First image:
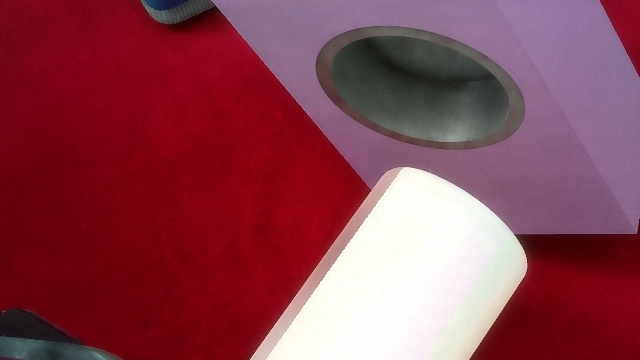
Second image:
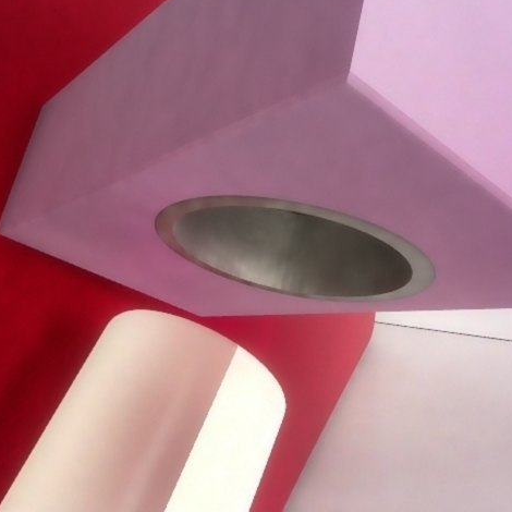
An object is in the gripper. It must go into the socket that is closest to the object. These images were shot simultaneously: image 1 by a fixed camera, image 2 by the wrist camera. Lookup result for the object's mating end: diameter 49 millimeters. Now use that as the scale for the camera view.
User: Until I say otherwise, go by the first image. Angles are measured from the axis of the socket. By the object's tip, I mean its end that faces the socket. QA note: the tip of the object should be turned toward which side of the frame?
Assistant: Left
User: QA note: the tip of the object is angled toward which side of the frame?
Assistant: Right
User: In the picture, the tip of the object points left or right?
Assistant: right
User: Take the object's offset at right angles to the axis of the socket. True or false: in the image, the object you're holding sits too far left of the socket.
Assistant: False
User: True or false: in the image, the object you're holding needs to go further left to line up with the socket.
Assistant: True
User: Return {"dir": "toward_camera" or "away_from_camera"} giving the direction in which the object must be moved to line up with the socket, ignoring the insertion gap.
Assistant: {"dir": "toward_camera"}
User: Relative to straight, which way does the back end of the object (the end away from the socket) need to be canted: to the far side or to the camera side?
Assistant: Camera side
